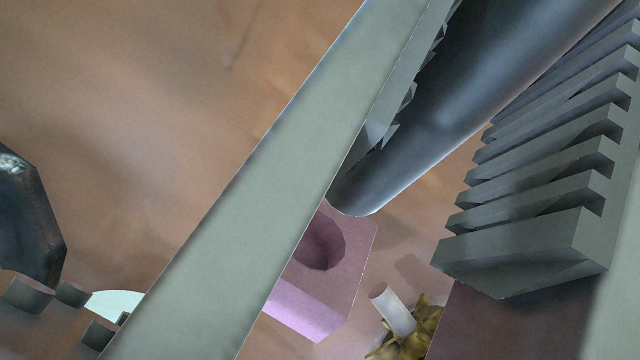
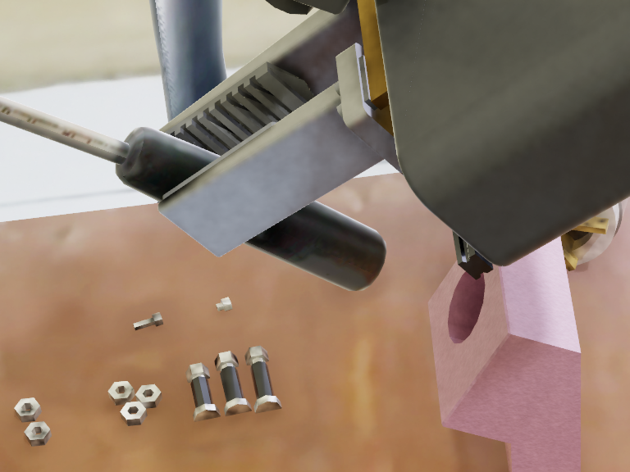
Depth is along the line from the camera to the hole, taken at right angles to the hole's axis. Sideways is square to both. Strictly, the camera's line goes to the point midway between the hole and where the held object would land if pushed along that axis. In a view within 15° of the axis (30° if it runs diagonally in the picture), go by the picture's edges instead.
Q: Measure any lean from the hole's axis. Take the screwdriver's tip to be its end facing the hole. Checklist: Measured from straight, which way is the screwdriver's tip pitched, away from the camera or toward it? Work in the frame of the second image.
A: The tip is pitched 8° away from the camera.

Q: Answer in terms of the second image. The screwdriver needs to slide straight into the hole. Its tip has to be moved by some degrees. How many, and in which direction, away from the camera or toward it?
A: 8 degrees, toward the camera.

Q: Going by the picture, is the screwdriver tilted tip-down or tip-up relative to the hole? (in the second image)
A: tip-down

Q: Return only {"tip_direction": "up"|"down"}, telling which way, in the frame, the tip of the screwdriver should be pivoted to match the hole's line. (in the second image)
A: {"tip_direction": "up"}

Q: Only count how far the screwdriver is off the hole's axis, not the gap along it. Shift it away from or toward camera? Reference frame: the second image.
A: Away

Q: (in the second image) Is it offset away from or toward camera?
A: Toward

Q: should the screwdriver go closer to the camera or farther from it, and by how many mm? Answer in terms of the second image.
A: farther from the camera, 8 mm

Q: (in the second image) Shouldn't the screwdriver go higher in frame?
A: No
